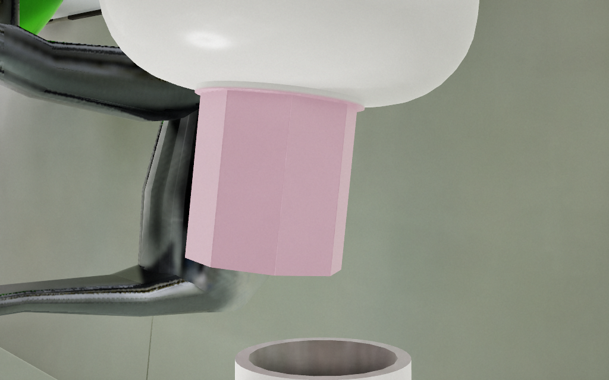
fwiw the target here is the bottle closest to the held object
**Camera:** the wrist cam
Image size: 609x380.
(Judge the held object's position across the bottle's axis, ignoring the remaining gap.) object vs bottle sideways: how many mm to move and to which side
8.3 mm, left

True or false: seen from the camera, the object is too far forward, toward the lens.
False

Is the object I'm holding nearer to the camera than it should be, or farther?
It's farther than it should be.

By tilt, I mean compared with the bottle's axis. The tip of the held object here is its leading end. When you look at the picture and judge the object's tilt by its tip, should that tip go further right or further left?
The tip should go further right.

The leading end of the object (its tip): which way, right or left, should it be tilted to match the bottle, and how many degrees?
Right, 6°
